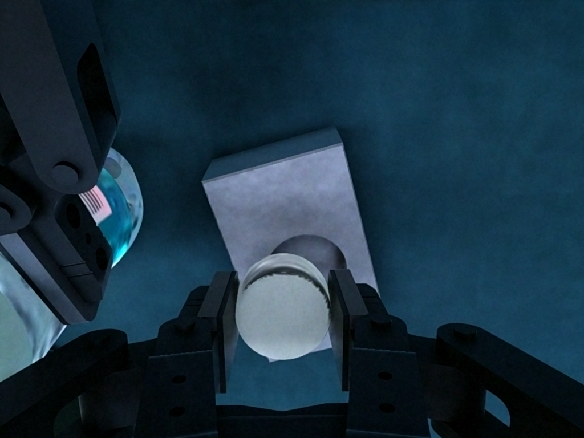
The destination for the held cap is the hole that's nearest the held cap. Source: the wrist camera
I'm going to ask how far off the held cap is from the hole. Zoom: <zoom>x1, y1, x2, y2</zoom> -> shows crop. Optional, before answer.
<zoom>150, 160, 360, 370</zoom>
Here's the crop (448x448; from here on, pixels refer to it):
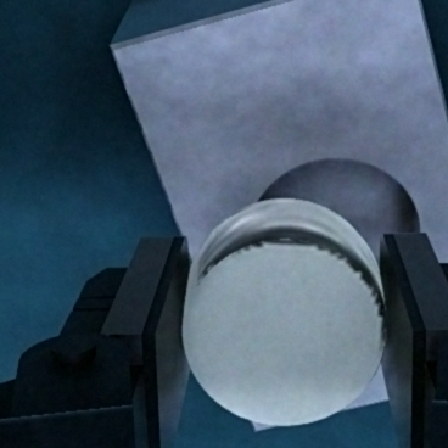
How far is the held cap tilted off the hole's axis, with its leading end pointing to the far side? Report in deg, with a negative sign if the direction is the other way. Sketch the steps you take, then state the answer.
If it were straight, the held cap would be seen about 32° from end-on
It's seen about 22° from end-on
Its tail end leans 32 - 22 = 10° to the near side, so its leading end points to the far side
Answer: +10
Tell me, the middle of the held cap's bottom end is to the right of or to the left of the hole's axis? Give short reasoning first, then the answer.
Leading end at (284, 285), hole at (334, 236)
Gap along the axis ≈ 29.9 mm
Pushed straight in, it lands at (284, 201)
Its miss has a component of 48.4 px left
Scale that way ≈ 5.21 px/mm
Offset = 48.4 / 5.21 = 9.3 mm
Answer: left
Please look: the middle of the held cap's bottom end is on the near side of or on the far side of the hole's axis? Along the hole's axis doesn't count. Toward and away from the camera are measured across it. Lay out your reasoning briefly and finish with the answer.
Leading end at (284, 285), hole at (334, 236)
Gap along the axis ≈ 29.9 mm
Pushed straight in, it lands at (284, 201)
Its miss has a component of 36.9 px to the near side
Scale that way ≈ 4.61 px/mm
Offset = 36.9 / 4.61 = 8.0 mm
Answer: near side
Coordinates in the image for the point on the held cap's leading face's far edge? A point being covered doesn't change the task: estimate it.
(288, 369)
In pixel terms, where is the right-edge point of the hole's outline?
(420, 232)
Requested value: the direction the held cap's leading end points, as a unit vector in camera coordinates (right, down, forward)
[-0.02, -0.23, 0.97]
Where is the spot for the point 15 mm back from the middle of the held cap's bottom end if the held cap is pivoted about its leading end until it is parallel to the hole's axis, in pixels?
(284, 339)
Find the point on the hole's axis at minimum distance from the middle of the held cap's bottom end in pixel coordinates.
(342, 324)
